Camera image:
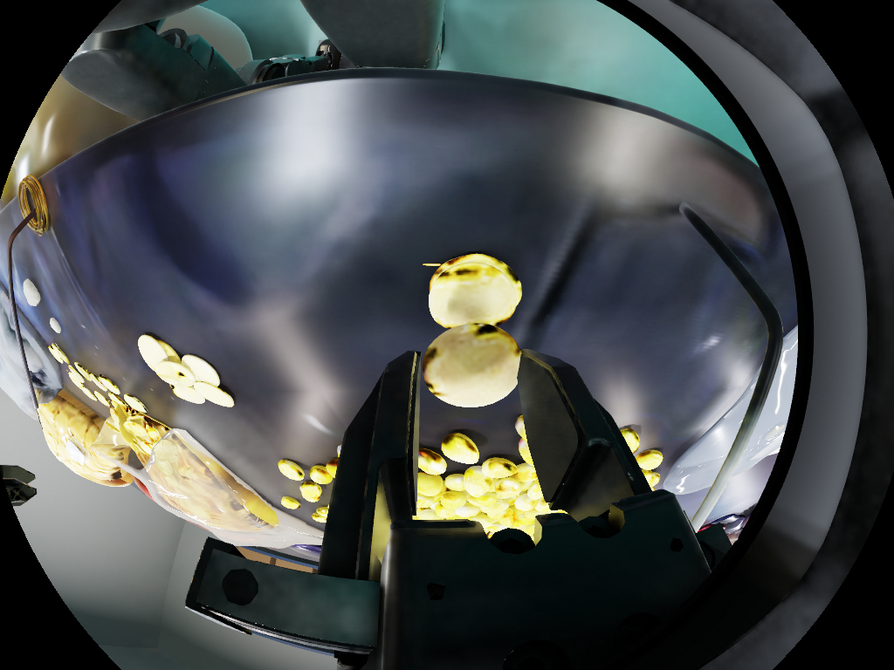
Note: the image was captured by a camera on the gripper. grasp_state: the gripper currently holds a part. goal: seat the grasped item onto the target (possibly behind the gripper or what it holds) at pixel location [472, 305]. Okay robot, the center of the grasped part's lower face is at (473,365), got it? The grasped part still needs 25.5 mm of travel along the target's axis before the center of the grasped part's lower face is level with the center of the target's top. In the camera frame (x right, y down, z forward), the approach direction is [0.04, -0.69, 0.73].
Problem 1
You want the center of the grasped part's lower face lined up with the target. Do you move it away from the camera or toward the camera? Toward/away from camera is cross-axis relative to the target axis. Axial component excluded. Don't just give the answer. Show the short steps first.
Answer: Leading end at (473,365), target at (472,305)
Gap along the axis ≈ 25.5 mm
Pushed straight on, it lands at (472,317)
Its miss has a component of 12.1 px away from the camera
Scale that way ≈ 1.99 px/mm
Offset = 12.1 / 1.99 = 6.1 mm
Answer: Toward

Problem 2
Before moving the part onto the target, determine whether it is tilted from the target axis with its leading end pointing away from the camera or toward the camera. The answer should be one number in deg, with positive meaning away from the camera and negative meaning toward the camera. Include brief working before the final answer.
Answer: If it were straight, the part would be seen about 49° from end-on
It's seen about 32° from end-on
Its tail end leans 49 - 32 = 17° toward the camera, so its leading end points away from the camera
Answer: 17

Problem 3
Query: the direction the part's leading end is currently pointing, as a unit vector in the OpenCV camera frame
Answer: [0.06, -0.44, 0.90]

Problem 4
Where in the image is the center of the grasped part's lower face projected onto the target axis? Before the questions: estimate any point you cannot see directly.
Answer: (474,353)
